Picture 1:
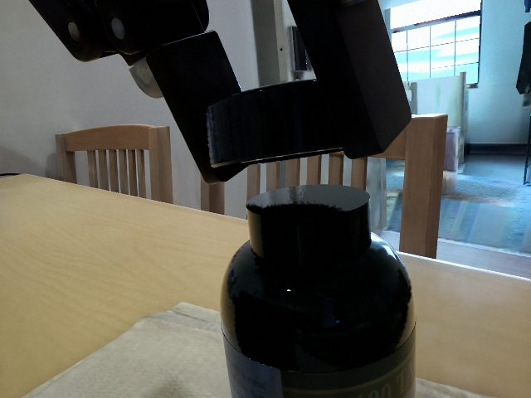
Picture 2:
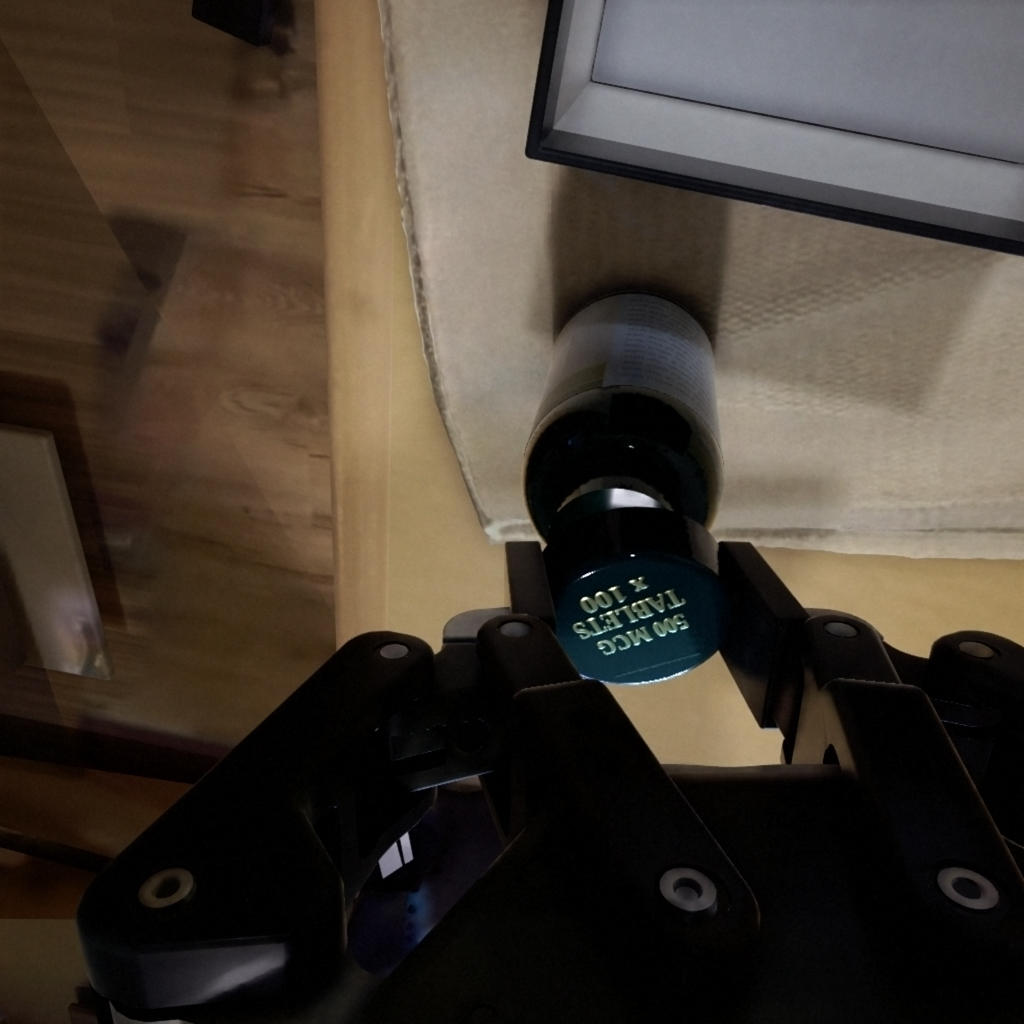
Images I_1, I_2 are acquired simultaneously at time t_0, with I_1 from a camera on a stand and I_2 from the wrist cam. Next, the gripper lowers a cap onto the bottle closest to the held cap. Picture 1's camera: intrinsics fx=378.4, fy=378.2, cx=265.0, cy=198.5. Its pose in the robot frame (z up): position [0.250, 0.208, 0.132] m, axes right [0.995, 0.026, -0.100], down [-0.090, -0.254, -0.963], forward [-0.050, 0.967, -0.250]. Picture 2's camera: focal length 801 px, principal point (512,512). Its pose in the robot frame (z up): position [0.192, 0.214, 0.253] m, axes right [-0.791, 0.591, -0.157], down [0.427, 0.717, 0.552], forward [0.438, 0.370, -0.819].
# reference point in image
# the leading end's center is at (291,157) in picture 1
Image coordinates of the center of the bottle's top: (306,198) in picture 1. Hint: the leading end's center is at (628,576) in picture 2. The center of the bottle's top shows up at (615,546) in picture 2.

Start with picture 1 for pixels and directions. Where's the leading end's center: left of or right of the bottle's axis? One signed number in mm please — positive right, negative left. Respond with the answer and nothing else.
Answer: -2.8

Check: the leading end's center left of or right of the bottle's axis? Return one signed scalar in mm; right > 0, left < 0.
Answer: -2.8

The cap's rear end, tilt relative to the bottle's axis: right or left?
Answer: Left

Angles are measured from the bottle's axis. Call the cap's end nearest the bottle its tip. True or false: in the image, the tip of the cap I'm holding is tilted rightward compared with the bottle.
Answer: True

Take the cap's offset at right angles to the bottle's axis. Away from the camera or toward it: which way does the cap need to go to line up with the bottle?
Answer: toward

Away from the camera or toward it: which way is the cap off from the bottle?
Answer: away

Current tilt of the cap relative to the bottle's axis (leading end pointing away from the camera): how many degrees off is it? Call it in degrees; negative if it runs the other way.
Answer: -10

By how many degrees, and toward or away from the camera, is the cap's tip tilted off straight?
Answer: 10 degrees, toward the camera.
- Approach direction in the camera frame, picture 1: [0.10, 0.96, 0.25]
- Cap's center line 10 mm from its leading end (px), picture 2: (633,611)
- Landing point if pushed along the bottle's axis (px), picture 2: (630,547)
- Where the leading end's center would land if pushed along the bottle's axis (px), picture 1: (295,197)
